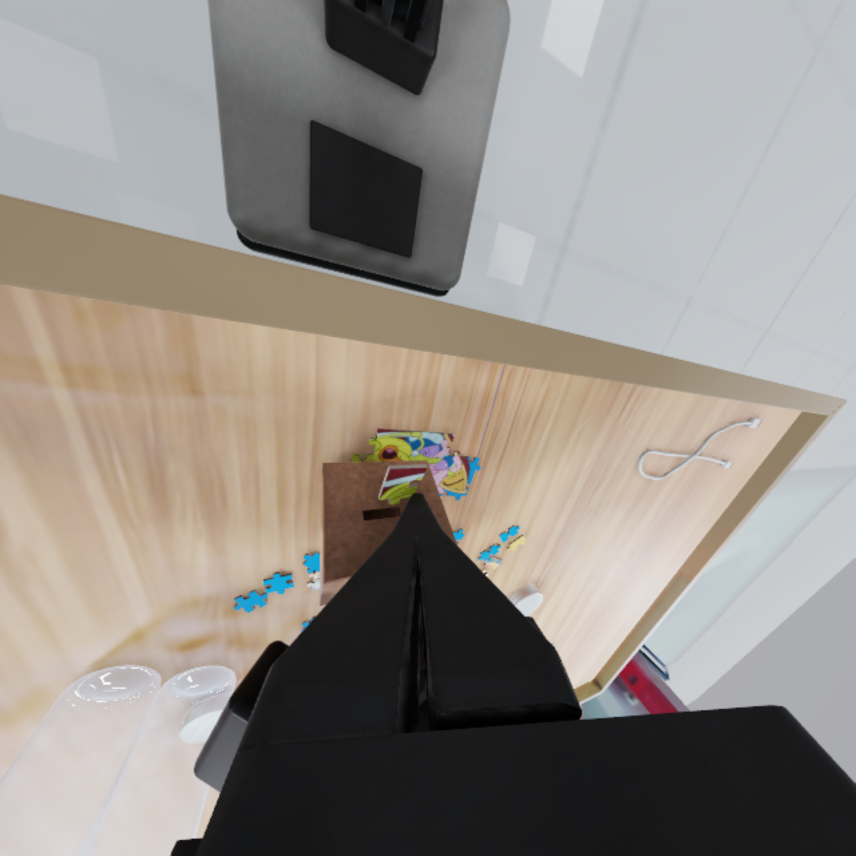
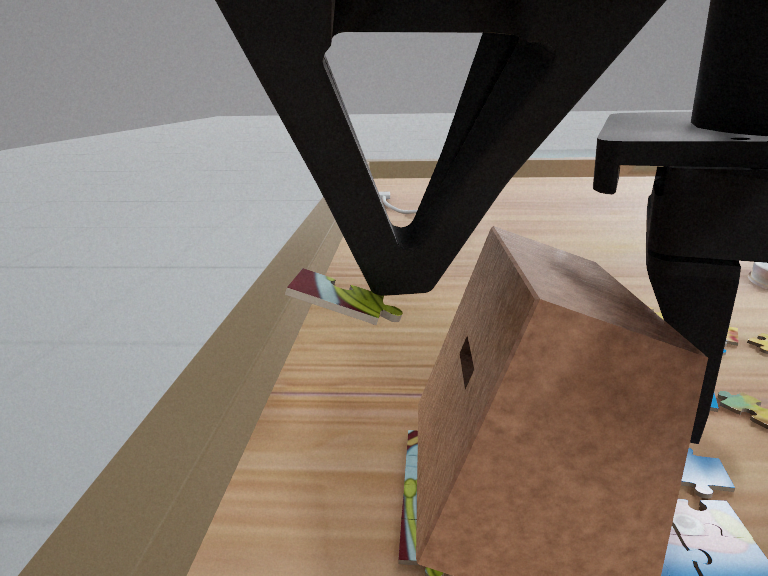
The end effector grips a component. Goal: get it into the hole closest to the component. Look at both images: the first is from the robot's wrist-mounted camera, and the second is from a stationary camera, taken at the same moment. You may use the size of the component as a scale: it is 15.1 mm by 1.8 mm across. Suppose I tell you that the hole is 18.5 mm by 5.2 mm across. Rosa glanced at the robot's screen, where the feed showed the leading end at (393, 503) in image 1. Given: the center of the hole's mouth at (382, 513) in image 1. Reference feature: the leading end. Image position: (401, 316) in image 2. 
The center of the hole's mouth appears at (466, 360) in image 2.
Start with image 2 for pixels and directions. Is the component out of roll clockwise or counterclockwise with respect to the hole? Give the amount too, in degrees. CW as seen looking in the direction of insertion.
0 degrees
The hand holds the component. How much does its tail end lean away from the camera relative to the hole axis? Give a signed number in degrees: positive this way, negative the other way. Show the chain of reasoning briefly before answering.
If it were straight, the component would be seen about 85° from end-on
It's seen about 86° from end-on
Its tail end leans 86 - 85 = 1° away from the camera, so its leading end points toward the camera
Answer: +1
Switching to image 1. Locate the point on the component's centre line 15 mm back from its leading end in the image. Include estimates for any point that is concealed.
(402, 482)
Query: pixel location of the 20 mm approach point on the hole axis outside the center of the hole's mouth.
(391, 490)
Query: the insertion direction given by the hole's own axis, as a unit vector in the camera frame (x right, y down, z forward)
[-0.31, 0.72, 0.62]
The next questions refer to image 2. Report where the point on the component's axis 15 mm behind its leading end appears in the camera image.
(337, 295)
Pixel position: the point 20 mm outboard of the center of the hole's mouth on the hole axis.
(382, 331)
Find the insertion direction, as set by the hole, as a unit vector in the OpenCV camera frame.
[0.94, 0.33, 0.04]
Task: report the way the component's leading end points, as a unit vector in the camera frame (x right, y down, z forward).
[0.95, 0.32, 0.03]
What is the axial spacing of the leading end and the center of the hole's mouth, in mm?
17.1 mm
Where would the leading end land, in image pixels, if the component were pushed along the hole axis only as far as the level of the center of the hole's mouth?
(473, 341)
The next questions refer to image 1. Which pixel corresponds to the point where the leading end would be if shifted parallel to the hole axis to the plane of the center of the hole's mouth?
(385, 522)
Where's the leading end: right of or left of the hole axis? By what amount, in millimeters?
right, 3.0 mm
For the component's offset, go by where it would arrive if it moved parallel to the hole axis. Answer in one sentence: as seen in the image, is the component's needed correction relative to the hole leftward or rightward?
Its needed correction is leftward.
